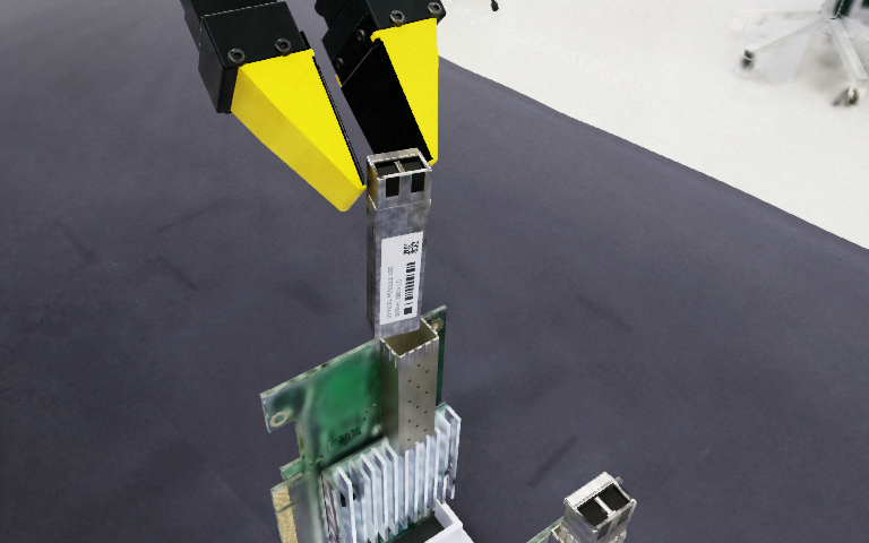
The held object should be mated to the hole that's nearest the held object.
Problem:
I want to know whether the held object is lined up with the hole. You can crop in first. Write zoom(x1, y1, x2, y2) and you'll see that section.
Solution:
zoom(270, 120, 520, 370)
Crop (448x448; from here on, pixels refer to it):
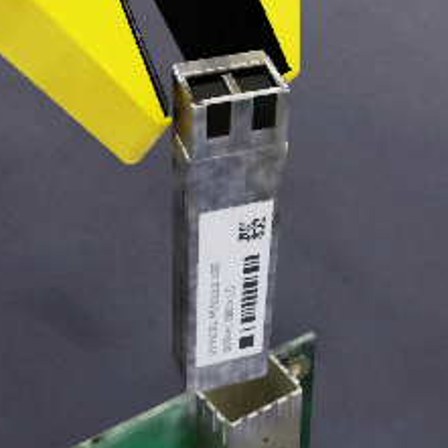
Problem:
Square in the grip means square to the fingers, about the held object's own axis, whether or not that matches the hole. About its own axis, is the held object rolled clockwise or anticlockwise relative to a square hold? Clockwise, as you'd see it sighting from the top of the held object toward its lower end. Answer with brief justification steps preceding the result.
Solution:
Across its lower end, its midline runs from [178, 377] to [258, 358]
Square in the fingers, that would run from [182, 384] to [254, 351]
So it's rolled about 14° clockwise
=> Clockwise
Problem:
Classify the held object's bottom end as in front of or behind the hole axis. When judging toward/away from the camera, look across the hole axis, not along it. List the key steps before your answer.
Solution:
Lower end at [219, 368], hole at [248, 388]
Gap along the axis ≈ 6.3 mm
Pushed straight in, it lands at [219, 394]
Its miss has a component of 6.5 px toward the viewer
Scale that way ≈ 4.43 px/mm
Offset = 6.5 / 4.43 = 1.5 mm
=> In front
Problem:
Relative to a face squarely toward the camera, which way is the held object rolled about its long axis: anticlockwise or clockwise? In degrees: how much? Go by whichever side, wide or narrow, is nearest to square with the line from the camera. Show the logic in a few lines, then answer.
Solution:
Across its lower end, its midline runs from [178, 377] to [258, 358]
Square to the camera, that would run from [176, 366] to [261, 369]
So it's rolled about 21° anticlockwise
=> Anticlockwise, 21°
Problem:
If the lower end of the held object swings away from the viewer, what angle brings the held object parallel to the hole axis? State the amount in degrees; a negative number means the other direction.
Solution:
-3
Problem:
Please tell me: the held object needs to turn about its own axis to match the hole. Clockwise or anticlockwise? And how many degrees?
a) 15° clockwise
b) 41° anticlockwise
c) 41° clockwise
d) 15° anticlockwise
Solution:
d
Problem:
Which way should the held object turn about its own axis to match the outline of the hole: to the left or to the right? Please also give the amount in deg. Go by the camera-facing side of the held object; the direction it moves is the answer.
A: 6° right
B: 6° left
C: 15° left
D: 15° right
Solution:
D
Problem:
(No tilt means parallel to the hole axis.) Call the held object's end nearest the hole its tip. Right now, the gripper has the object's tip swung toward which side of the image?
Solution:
Left
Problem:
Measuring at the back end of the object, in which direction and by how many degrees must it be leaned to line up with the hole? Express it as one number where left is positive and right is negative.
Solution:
+2°
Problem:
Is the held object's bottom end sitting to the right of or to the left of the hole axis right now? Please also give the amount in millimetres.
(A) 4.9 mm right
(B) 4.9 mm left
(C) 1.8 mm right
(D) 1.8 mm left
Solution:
B
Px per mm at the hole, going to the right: 6.0
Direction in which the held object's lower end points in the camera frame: [-0.07, 0.72, 0.69]
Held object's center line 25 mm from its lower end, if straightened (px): [217, 250]
